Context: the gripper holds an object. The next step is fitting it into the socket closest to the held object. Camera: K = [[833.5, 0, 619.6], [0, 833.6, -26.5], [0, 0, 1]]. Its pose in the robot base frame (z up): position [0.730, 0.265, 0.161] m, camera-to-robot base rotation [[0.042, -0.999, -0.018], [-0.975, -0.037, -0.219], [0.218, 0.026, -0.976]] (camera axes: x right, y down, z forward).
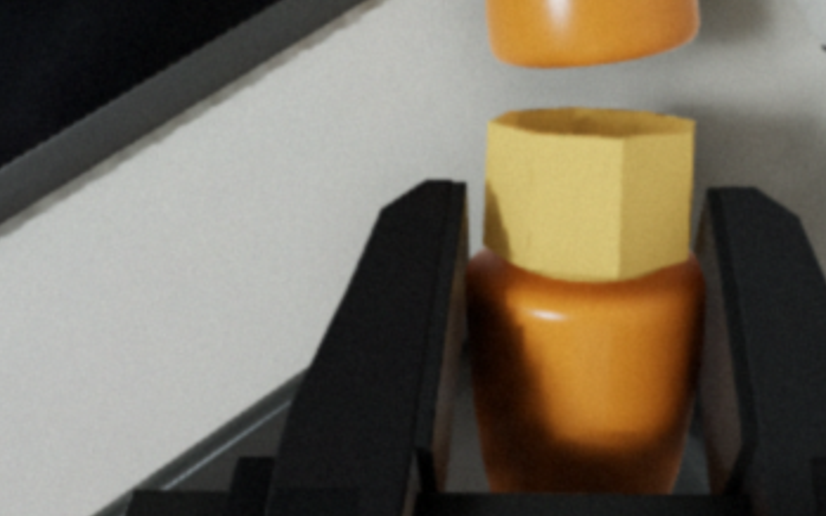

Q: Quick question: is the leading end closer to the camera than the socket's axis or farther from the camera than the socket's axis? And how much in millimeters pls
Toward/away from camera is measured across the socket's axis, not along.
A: Unclear from this view: somewhere between 26.0 mm closer and 14.0 mm closer. I'd look again from closer, or from another side.
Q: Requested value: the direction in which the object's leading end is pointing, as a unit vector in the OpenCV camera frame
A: [0.04, -1.00, 0.03]
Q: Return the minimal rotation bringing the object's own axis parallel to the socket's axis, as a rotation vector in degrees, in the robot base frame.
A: [0, -4, 10]
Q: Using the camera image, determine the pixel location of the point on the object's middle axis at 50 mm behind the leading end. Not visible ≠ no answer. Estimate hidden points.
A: [581, 463]
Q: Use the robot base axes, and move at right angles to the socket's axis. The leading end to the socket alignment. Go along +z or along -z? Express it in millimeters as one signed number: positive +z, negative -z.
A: -22.2
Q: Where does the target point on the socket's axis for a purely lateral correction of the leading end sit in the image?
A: [600, 88]
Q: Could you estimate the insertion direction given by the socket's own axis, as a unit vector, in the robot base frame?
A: [0.99, 0.16, 0.02]
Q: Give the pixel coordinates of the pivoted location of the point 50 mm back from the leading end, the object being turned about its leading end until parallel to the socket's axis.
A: [631, 441]
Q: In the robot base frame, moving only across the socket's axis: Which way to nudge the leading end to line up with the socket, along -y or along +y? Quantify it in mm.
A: -y, 5.3 mm
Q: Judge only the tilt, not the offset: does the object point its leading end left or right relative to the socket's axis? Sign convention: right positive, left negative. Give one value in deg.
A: 9
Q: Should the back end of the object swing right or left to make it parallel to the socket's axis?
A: right
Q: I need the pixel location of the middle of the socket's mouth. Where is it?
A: [596, 49]
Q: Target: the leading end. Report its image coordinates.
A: [594, 120]
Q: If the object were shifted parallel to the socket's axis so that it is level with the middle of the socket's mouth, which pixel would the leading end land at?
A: [589, 74]
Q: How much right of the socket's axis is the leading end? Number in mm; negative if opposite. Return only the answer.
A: -1.6
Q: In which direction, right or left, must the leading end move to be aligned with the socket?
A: right
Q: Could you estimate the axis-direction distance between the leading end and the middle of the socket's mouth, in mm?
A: 6.9 mm
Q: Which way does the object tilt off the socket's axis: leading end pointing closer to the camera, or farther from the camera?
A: farther
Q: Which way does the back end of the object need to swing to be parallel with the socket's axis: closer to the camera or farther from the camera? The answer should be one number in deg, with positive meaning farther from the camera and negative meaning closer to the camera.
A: 5
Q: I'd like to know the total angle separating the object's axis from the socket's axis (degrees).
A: 10 degrees
